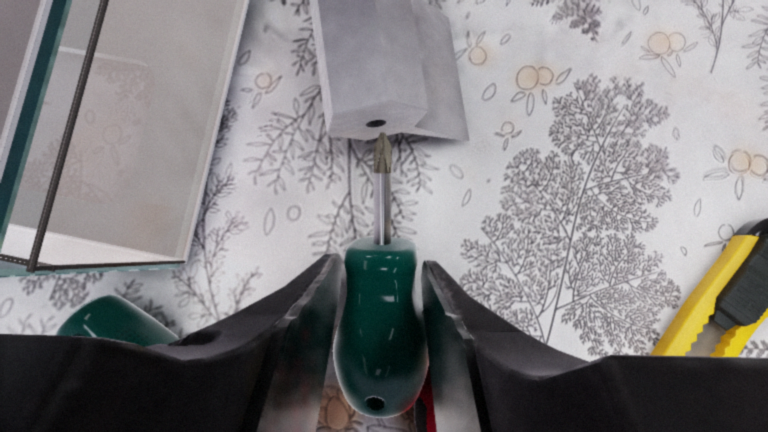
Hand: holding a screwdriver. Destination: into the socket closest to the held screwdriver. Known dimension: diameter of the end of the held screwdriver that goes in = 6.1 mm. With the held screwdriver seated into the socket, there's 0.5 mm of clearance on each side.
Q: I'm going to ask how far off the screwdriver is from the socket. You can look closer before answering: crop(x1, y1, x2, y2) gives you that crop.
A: crop(330, 90, 470, 230)
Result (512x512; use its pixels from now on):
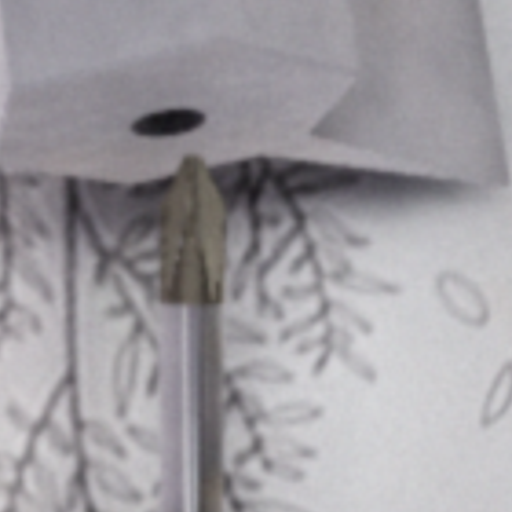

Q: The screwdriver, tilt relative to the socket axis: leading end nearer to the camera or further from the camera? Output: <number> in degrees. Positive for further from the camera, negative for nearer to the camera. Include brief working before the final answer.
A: If it were straight, the screwdriver would be seen about 72° from end-on
It's seen about 88° from end-on
Its tail end leans 88 - 72 = 16° further from the camera, so its leading end points nearer to the camera
So: -16

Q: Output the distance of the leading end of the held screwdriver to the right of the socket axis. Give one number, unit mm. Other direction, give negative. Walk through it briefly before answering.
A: Leading end at (193, 155), socket at (168, 123)
Gap along the axis ≈ 4.4 mm
Pushed straight in, it lands at (186, 108)
Its miss has a component of 19.9 px to the right
Scale that way ≈ 10.89 px/mm
Offset = 19.9 / 10.89 = 1.8 mm
So: 1.8

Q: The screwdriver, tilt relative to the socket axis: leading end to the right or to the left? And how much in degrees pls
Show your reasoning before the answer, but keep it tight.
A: Leading end at (193, 155)
30 mm back along its center line: (191, 481)
If it were straight, that would be at (240, 482)
The difference has a component of 49.8 px to the left
At about 10.97 px/mm, that's 49.8 / 10.97 = 4.5 mm
Its tail end leans asin(4.5 / 30) = 9° that way, so its leading end points to the right
So: 9° right

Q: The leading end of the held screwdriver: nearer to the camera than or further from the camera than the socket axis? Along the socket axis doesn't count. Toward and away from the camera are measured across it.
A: nearer

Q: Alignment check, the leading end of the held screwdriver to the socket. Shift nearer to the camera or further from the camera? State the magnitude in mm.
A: 3.3 mm further

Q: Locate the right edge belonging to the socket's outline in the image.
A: (206, 117)

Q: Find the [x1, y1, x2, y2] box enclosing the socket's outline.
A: [130, 109, 206, 136]

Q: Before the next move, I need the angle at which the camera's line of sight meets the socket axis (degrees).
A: 71

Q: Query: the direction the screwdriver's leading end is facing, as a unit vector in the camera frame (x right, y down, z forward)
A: [0.01, -0.98, -0.18]
